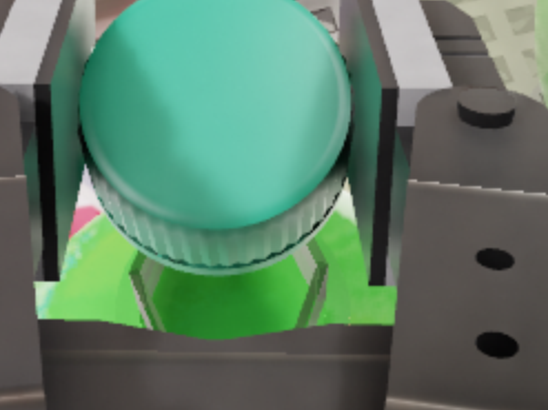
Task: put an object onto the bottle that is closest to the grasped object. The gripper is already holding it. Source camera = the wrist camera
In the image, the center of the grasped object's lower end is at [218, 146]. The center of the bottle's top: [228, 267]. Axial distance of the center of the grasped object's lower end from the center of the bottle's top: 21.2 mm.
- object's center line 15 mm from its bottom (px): [214, 99]
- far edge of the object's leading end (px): [207, 29]
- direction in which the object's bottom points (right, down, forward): [0.05, 0.44, 0.90]
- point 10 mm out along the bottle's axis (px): [226, 238]
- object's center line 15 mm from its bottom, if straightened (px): [212, 86]
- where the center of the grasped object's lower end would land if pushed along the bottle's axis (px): [224, 217]

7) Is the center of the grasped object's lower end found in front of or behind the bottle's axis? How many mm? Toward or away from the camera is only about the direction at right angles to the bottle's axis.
behind, 7 mm

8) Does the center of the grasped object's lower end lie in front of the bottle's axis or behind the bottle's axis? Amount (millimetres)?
behind, 7 mm

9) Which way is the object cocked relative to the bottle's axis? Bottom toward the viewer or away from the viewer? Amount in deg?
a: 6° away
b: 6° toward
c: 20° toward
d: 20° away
a
